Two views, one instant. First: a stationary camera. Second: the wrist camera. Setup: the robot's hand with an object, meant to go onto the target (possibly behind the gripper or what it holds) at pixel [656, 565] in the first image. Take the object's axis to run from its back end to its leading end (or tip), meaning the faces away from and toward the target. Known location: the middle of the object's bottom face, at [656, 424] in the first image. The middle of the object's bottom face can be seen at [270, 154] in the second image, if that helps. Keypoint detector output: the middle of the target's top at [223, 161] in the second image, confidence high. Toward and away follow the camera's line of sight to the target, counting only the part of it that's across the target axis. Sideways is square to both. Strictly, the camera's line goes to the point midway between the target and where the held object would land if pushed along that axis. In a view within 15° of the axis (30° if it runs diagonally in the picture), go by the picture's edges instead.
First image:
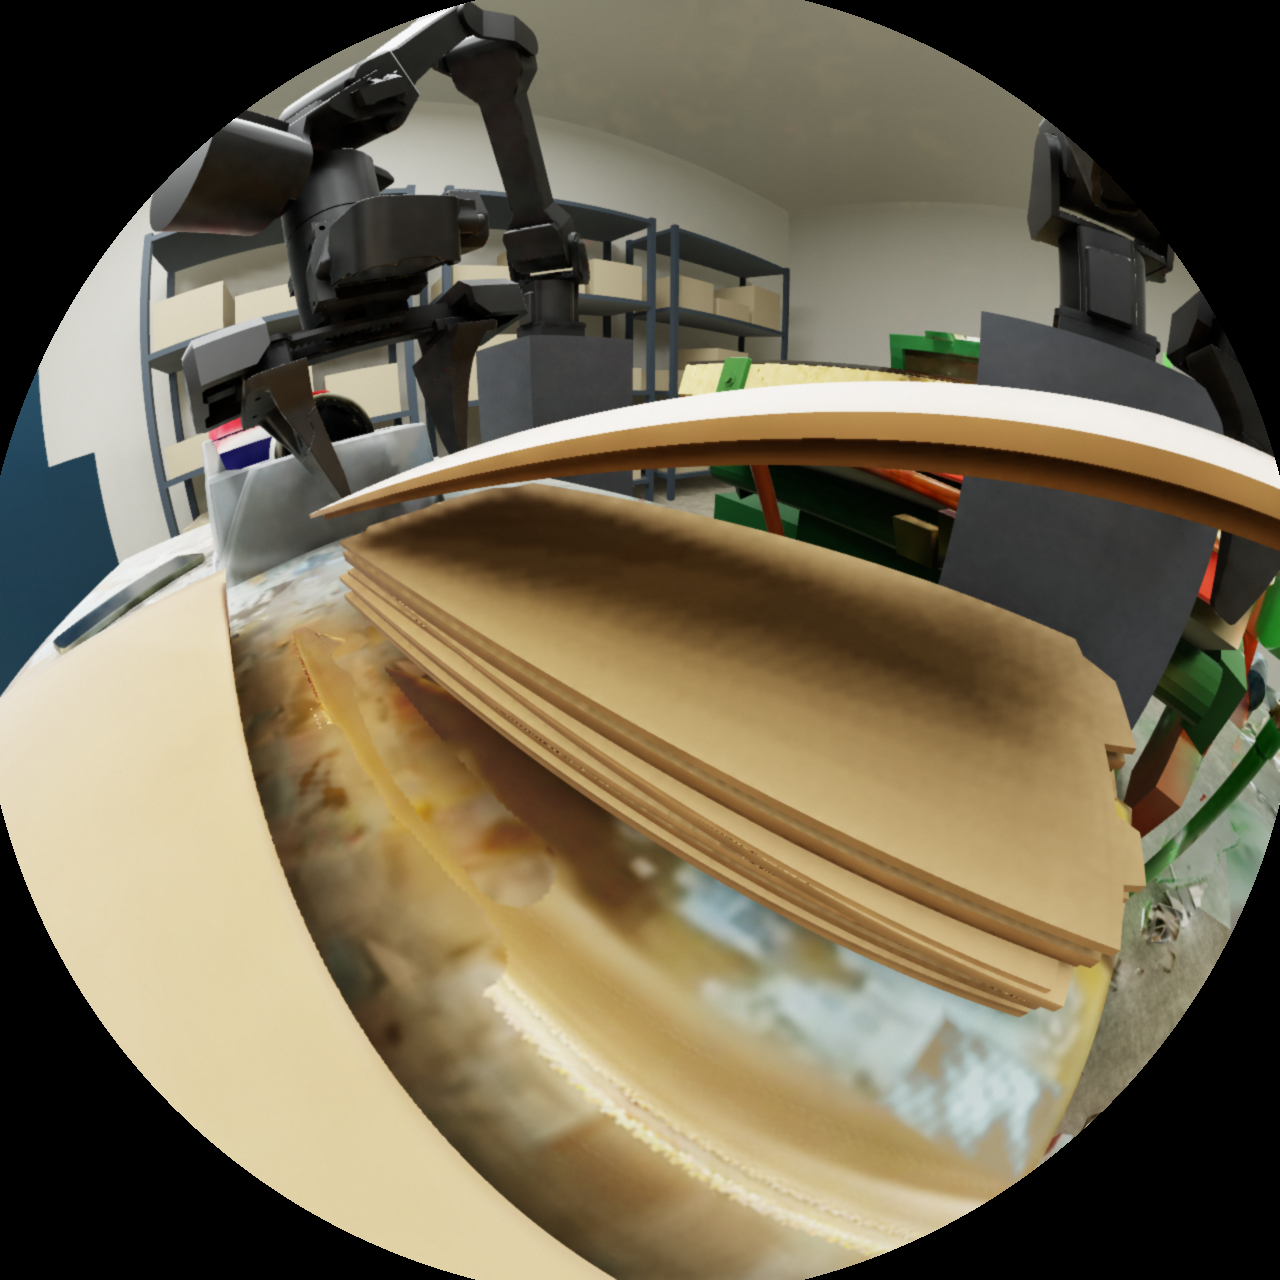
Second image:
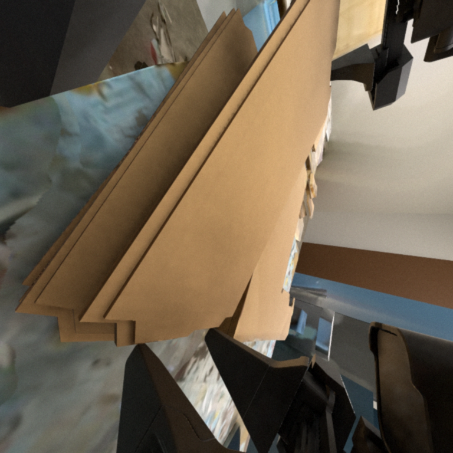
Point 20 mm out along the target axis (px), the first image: [657, 504]
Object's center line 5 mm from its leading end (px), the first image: [653, 406]
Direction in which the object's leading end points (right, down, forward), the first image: [0.20, 0.84, 0.50]
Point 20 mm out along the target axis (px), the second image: [240, 157]
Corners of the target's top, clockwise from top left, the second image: [243, 1], [277, 116], [202, 331], [9, 336]
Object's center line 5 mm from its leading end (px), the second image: [276, 154]
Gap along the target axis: 44.7 mm
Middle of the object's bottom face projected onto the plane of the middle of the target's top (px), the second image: [228, 162]
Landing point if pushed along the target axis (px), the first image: [654, 576]
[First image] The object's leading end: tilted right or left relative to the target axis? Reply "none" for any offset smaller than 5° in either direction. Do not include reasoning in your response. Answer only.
Right
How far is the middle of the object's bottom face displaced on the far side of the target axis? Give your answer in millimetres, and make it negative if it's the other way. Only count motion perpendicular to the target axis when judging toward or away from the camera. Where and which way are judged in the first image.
-8.6
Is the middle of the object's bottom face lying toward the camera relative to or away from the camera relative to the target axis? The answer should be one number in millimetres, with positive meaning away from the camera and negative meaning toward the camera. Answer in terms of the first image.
-8.6
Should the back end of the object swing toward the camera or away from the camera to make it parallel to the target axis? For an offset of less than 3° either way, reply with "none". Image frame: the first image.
none
